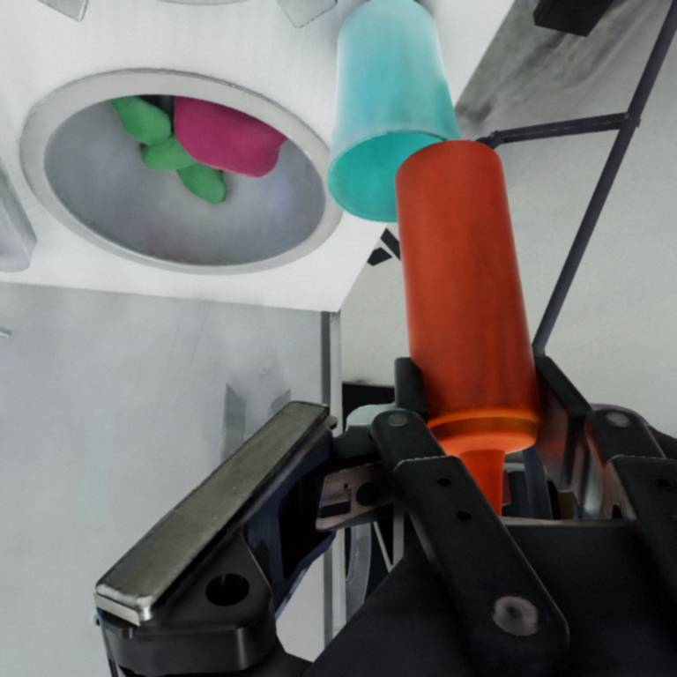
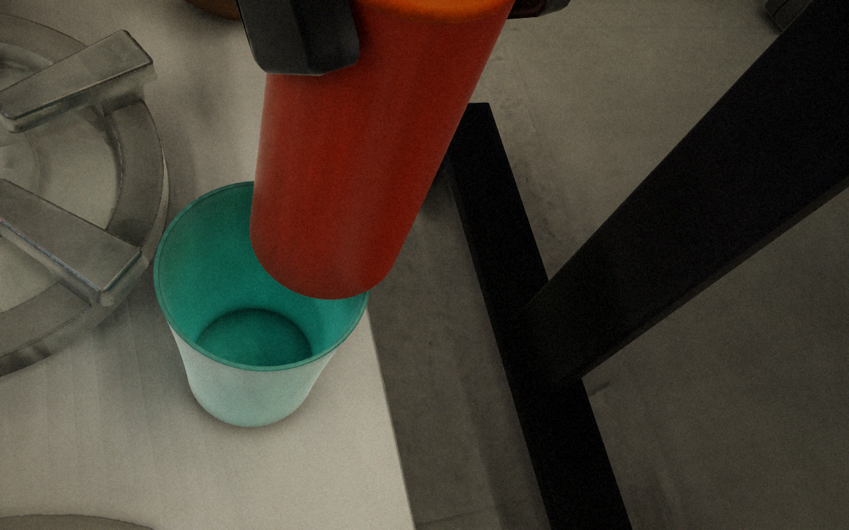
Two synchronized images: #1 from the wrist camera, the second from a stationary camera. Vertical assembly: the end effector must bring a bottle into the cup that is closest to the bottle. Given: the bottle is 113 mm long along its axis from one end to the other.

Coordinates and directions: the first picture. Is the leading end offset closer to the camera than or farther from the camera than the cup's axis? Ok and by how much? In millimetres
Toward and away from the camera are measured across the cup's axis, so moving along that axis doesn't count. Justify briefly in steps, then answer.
The first picture: leading end at (447, 175), cup at (397, 182)
The second picture: leading end at (325, 234), cup at (266, 269)
Let g be the gap along the axis, d the offset away from the first picture's camera, and s the offset to the right in the first picture
s ≈ 16.8 mm
In the first picture it looks -0.6 mm out along the axis: 0.78 g + 0.62 d - 0.03 s = -0.6
In the second picture it looks 10.2 mm out along the axis: 0.45 g - 0.68 d + 0.58 s = 10.2
Solving: g = 0.3 mm, d = -0.5 mm
Answer: closer, 0.5 mm

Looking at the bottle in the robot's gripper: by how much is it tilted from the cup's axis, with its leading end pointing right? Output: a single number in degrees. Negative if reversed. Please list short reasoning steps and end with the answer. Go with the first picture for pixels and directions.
Leading end at (447, 175)
50 mm back along its center line: (463, 309)
If it were straight, that would be at (462, 309)
The difference has a component of 0.6 px right
At about 3.41 px/mm, that's 0.6 / 3.41 = 0.2 mm
Its tail end leans asin(0.2 / 50) = 0° that way
Answer: 0
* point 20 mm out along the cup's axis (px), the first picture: (400, 231)
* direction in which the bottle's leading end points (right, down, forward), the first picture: [-0.02, -0.92, 0.39]
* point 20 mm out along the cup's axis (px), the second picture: (272, 225)
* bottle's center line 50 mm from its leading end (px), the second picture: (364, 97)
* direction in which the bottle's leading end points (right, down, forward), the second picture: [-0.26, 0.45, 0.86]
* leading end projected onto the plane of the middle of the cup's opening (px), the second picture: (325, 234)
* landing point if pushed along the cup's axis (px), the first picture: (447, 174)
